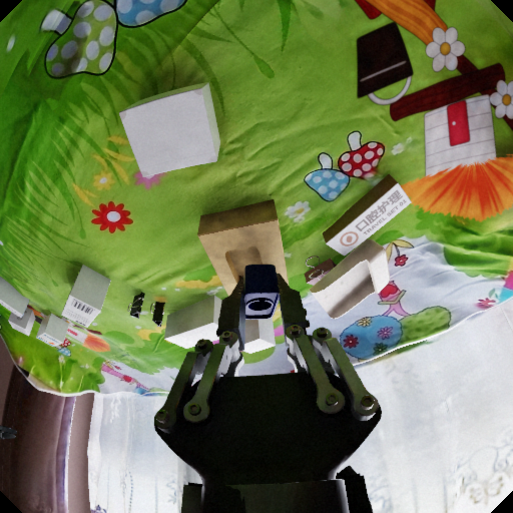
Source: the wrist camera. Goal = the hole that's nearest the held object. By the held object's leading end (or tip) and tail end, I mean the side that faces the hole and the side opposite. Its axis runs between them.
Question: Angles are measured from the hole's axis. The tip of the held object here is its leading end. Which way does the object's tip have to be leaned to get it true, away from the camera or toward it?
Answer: Away

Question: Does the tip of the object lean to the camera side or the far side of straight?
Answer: It leans to the camera side, by 6°.

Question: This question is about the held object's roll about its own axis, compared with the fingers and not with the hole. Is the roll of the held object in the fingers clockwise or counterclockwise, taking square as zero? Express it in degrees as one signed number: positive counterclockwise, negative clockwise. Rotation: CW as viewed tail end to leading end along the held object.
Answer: -11

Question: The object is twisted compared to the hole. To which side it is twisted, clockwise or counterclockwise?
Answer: Clockwise

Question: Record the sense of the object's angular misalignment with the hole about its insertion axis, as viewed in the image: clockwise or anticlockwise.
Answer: clockwise

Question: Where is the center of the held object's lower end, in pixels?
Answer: [257, 279]

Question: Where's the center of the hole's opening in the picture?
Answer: [247, 269]

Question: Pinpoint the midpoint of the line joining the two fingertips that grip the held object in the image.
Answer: [260, 277]

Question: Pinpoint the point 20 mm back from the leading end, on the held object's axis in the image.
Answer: [259, 302]

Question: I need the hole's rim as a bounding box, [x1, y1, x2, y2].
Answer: [222, 245, 267, 288]

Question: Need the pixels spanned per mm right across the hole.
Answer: 1.2

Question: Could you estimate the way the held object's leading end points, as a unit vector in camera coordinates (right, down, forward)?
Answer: [-0.06, -0.80, 0.59]

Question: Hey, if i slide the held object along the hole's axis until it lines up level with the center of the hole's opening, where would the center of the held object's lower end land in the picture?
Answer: [256, 268]
